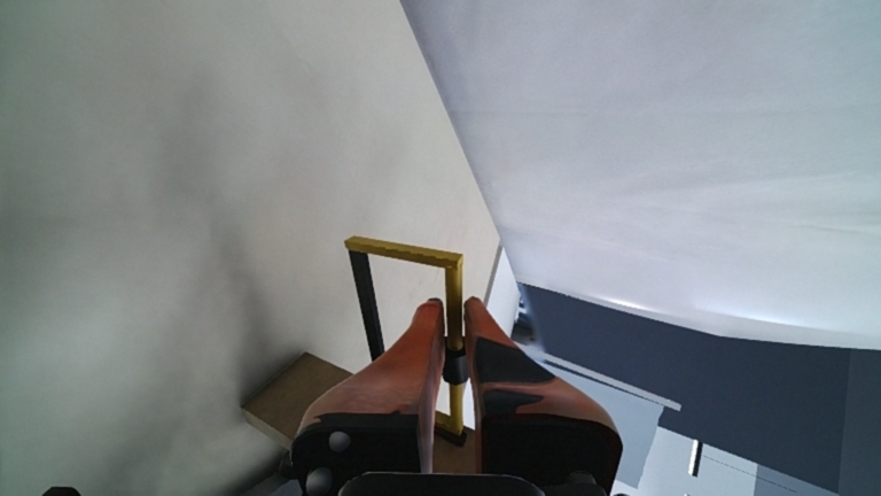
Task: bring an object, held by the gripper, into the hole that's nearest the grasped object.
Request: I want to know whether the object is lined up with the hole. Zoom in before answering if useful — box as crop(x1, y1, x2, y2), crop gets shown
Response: crop(210, 150, 530, 470)
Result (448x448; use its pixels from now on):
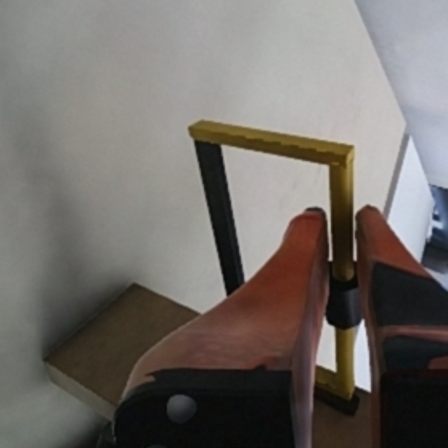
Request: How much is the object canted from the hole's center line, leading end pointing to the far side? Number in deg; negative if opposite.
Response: 1
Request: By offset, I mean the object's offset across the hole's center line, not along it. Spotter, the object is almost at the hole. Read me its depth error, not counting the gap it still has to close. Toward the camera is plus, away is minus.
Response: -2 mm
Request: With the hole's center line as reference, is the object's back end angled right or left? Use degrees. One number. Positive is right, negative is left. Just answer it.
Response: -5
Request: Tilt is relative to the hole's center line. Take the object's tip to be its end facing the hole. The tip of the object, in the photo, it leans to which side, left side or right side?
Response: right
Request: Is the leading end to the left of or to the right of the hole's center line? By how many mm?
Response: left, 1 mm
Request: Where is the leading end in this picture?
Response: [291, 367]
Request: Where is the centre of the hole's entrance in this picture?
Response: [293, 376]
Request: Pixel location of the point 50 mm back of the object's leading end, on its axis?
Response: [281, 281]
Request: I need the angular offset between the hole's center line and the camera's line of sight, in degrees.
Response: 33°
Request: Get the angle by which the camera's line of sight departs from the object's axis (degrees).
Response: 33°
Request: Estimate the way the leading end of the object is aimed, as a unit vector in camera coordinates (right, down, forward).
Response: [0.04, 0.89, 0.45]
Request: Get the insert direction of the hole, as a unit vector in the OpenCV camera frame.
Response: [-0.04, 0.90, 0.42]
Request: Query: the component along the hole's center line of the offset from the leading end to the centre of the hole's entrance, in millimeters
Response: 2 mm
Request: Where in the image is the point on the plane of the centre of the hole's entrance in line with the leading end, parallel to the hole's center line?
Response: [291, 371]
